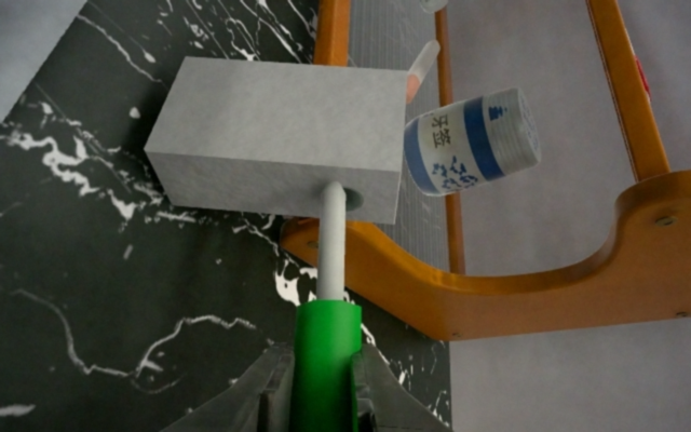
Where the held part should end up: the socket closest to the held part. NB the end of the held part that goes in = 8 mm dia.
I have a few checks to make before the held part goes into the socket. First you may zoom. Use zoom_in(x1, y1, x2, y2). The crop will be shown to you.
zoom_in(250, 100, 400, 250)
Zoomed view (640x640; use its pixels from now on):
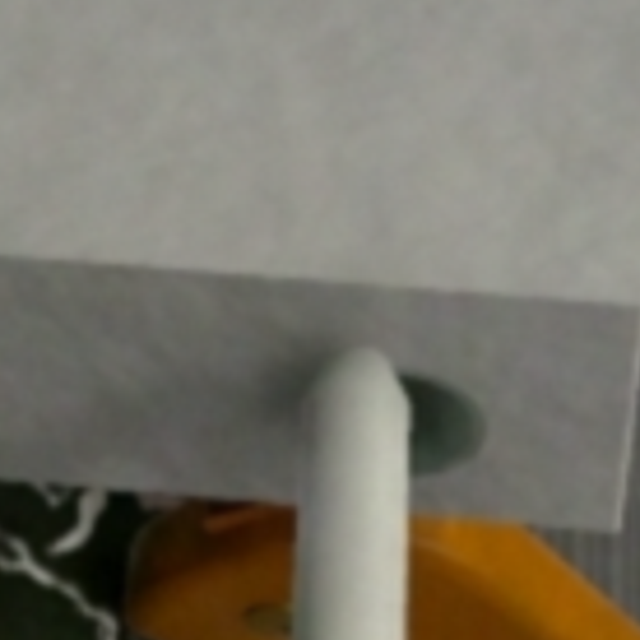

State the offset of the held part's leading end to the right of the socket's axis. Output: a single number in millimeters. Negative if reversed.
-3.5

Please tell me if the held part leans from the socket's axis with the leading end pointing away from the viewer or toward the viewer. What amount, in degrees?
Toward, 5°

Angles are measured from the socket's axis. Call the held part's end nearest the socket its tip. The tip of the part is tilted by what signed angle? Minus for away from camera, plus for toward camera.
+5°

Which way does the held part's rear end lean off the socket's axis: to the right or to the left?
Right

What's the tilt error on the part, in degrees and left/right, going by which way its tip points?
6° left

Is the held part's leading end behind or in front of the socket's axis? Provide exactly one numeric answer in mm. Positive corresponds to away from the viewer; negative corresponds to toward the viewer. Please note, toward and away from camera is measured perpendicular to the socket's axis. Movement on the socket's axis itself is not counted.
-8.1

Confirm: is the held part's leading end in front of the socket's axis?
Yes
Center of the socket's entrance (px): (394, 423)
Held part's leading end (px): (357, 360)
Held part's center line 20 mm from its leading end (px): (349, 596)
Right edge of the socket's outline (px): (474, 435)
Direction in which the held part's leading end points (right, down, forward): [0.02, -0.88, 0.48]
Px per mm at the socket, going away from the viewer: 7.4
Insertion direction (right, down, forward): [0.11, -0.82, 0.56]
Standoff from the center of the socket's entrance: 0.6 mm
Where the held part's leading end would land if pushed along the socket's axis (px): (358, 354)
